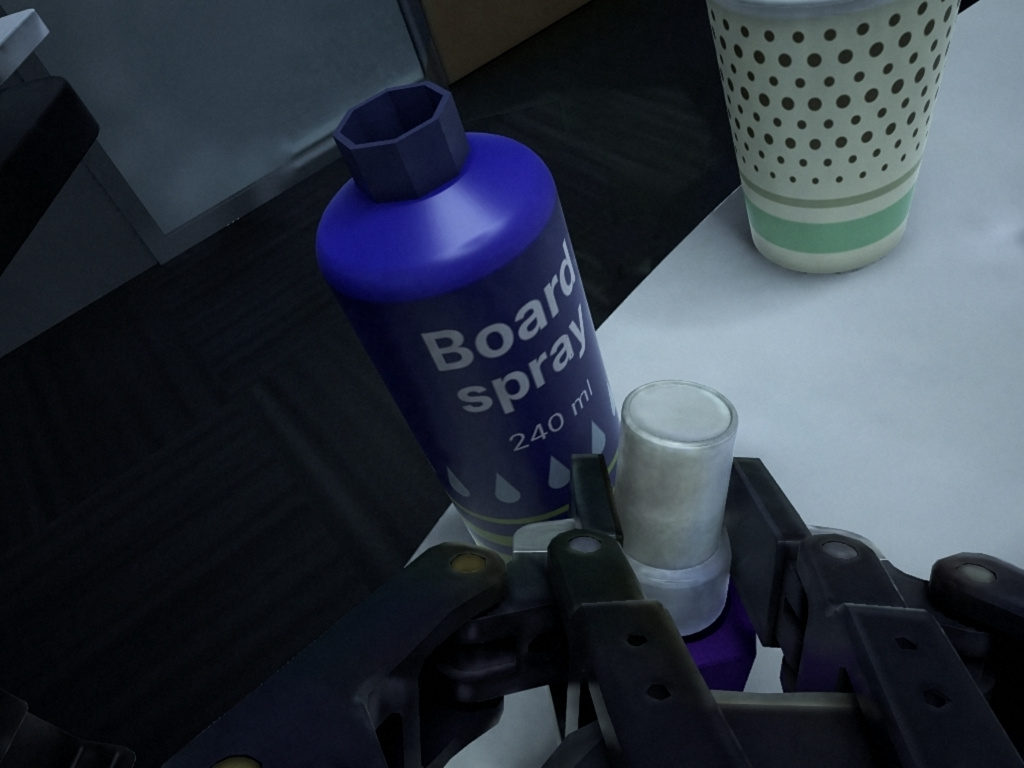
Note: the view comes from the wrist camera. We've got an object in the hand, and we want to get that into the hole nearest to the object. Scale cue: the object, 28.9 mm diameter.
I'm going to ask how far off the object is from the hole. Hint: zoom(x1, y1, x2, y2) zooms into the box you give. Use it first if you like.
zoom(440, 350, 810, 720)
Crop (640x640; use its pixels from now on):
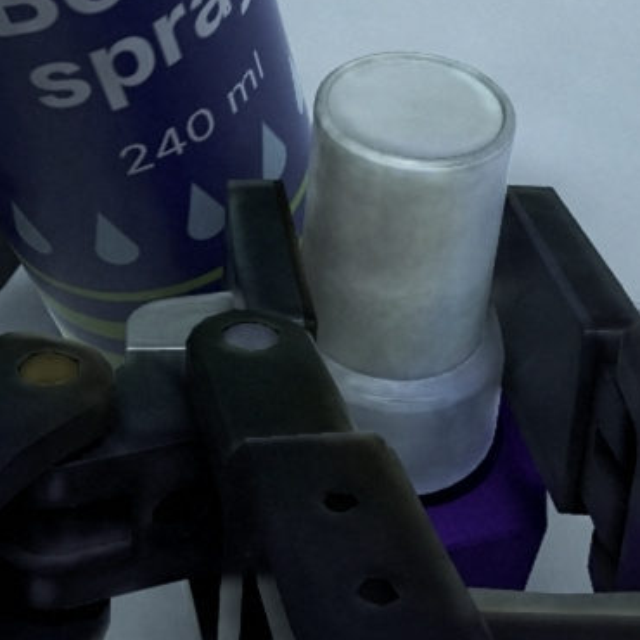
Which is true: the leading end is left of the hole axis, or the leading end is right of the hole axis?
Left
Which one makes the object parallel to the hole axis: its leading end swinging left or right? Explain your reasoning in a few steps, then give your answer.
Leading end at (377, 405)
30 mm back along its center line: (400, 224)
If it were straight, that would be at (418, 228)
The difference has a component of 17.9 px left
At about 9.02 px/mm, that's 17.9 / 9.02 = 2.0 mm
Its back end leans asin(2.0 / 30) = 4° that way, so its leading end points right
Final answer: Left
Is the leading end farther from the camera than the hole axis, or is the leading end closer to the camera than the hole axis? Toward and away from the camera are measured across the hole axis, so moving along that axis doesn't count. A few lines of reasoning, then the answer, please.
Leading end at (377, 405), hole at (382, 409)
Gap along the axis ≈ 2.1 mm
Pushed straight in, it lands at (374, 417)
Its miss has a component of 9.3 px closer to the camera
Scale that way ≈ 5.93 px/mm
Offset = 9.3 / 5.93 = 1.6 mm
Final answer: Closer
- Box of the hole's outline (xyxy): [263, 323, 502, 508]
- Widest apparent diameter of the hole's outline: 246 px
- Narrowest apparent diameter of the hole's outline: 177 px
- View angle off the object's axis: 43°
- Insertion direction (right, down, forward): [-0.05, 0.82, 0.58]
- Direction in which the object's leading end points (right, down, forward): [0.01, 0.83, 0.56]
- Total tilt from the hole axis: 4°
